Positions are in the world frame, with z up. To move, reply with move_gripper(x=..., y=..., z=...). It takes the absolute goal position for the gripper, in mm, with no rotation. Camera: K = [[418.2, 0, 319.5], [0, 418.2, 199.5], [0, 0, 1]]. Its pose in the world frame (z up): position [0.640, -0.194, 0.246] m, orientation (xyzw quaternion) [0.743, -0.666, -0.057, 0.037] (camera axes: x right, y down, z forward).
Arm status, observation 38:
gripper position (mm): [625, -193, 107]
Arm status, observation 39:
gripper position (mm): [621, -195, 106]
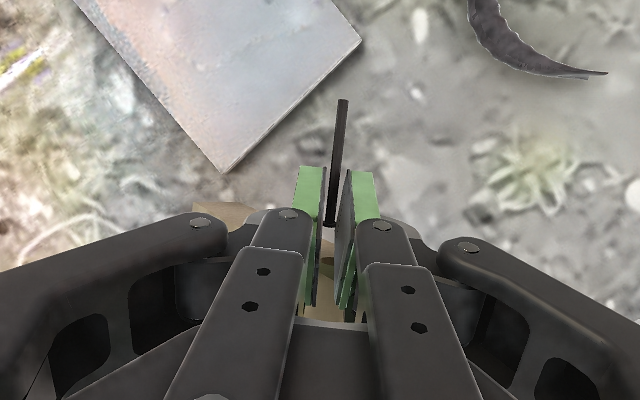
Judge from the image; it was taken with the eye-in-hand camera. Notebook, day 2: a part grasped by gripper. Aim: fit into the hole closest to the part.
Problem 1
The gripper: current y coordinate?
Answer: -195 mm

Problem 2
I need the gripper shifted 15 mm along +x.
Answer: move_gripper(x=636, y=-195, z=106)

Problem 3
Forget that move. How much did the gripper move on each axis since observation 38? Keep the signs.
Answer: [-4, -2, -1]
